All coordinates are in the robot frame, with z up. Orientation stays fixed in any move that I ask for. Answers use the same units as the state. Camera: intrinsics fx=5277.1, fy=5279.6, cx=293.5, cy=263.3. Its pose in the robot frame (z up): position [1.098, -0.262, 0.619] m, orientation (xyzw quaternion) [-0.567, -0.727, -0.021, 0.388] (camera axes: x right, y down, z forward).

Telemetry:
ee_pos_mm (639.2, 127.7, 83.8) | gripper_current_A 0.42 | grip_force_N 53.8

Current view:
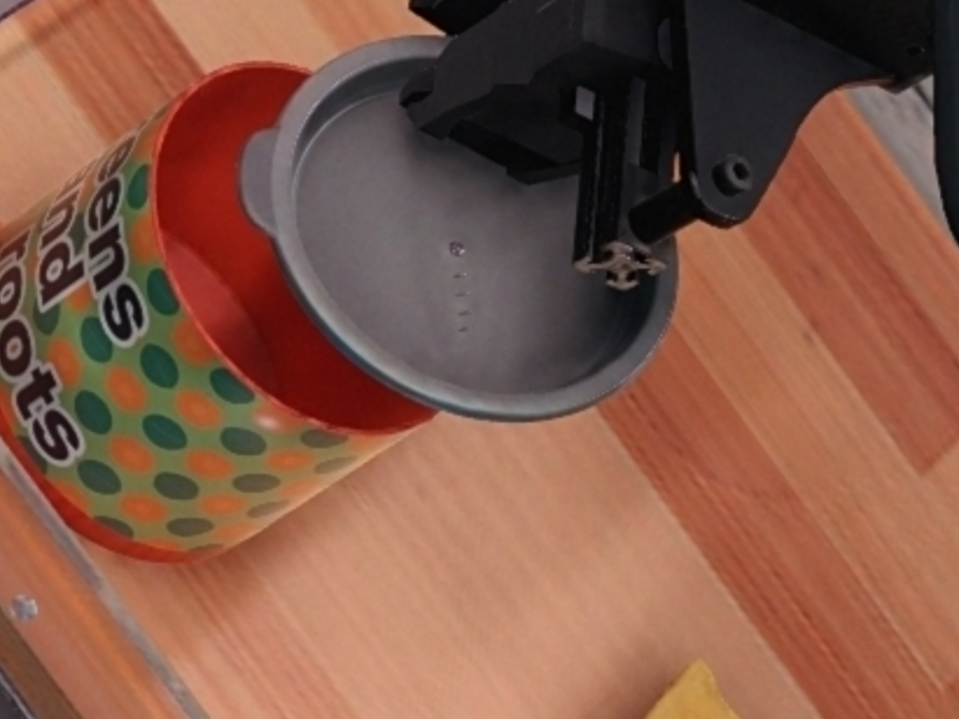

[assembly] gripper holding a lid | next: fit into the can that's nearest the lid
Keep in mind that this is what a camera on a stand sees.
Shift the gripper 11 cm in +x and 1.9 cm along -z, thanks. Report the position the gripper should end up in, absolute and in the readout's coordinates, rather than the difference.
(749.2, 127.7, 64.8)
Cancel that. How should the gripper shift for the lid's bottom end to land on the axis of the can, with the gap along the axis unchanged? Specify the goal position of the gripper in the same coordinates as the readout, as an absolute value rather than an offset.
(627.8, 122.0, 83.8)
